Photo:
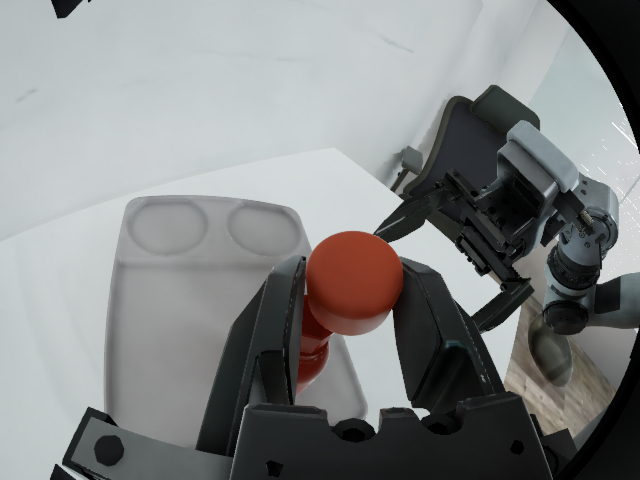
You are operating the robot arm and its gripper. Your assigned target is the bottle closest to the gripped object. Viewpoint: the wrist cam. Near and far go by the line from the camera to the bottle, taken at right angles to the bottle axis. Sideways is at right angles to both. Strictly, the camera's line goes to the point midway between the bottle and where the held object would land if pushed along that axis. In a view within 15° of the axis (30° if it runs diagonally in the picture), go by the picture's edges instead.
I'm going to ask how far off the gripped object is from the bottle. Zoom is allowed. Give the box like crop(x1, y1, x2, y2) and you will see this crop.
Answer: crop(240, 180, 480, 420)
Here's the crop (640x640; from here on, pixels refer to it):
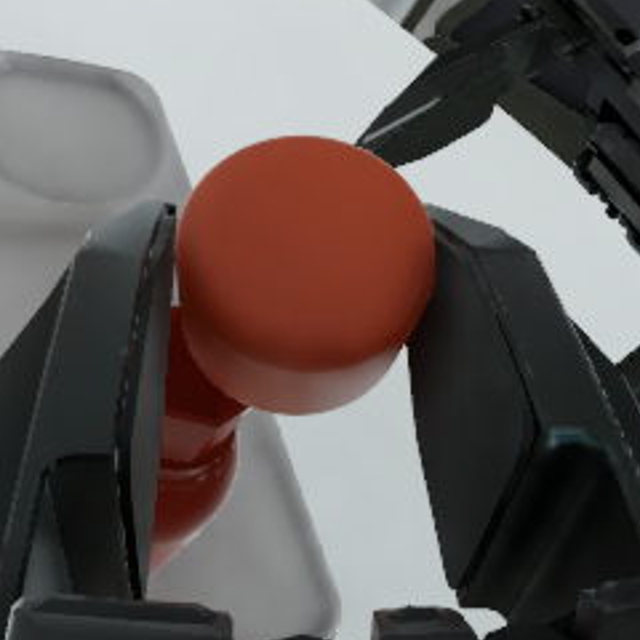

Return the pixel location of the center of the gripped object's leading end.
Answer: (294, 308)

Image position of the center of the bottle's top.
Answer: (196, 363)

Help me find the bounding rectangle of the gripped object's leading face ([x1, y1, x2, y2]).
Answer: [180, 210, 405, 417]

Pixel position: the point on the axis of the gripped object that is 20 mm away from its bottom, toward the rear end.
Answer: (309, 235)

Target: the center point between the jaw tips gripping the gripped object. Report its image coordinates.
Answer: (295, 217)

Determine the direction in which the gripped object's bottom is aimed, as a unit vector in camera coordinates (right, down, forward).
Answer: [0.00, 0.57, 0.82]

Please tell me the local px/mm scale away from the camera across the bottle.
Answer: 4.5

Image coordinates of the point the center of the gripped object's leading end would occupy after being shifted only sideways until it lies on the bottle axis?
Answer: (281, 237)

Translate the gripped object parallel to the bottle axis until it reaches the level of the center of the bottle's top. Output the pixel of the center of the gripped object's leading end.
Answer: (202, 425)

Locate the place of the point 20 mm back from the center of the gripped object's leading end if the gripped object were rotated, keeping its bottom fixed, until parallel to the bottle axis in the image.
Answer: (366, 212)

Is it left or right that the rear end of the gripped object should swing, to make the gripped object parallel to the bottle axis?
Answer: right

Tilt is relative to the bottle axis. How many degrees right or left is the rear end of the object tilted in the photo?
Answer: 11° left.

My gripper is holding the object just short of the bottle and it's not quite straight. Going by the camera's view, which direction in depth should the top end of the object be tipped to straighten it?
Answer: Away from the camera

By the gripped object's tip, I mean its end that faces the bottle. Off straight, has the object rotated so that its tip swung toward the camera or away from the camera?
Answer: Away from the camera

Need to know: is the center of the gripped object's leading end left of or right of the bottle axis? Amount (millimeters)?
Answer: right, 7 mm

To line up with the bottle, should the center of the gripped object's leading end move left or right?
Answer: left

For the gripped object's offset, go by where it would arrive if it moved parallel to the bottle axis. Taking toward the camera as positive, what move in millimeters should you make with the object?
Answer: -10 mm

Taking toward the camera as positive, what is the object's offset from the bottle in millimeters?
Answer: 10 mm
